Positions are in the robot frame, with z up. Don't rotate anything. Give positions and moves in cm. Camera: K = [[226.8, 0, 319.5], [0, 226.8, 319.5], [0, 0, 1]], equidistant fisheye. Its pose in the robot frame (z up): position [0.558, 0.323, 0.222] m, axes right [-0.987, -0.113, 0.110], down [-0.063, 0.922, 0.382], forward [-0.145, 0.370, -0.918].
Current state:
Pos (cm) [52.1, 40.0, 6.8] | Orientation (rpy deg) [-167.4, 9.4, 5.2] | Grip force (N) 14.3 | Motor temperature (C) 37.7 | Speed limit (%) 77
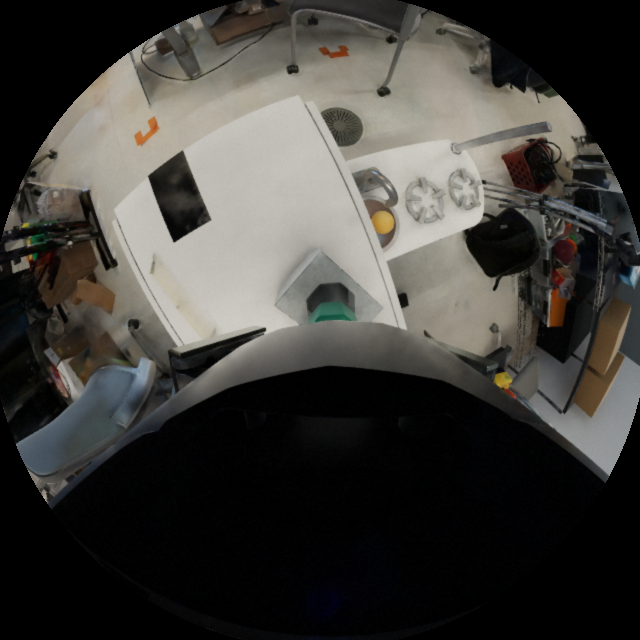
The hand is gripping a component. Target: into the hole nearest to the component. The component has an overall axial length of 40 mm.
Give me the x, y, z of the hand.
[52.1, 40.0, 6.8]
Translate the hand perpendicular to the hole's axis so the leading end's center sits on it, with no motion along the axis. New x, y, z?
[52.3, 38.6, 6.8]
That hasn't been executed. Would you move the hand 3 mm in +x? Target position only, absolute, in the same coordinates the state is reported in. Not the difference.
[52.4, 40.0, 6.8]
